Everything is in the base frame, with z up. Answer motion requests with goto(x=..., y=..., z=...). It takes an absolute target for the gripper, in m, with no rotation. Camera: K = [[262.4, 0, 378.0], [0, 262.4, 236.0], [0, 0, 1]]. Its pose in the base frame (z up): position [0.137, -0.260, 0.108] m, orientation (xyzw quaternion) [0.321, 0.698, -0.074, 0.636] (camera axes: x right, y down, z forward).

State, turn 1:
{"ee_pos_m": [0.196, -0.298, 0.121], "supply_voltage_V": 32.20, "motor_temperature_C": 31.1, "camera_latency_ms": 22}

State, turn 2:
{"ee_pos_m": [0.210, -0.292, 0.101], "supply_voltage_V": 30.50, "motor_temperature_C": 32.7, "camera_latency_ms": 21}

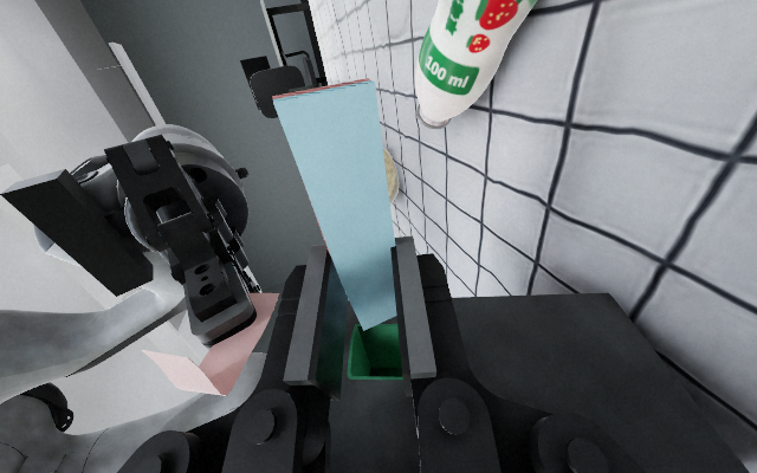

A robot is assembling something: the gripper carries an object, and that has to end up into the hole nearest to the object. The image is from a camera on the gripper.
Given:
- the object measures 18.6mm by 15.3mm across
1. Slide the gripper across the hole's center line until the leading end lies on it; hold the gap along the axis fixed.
goto(x=0.208, y=-0.286, z=0.104)
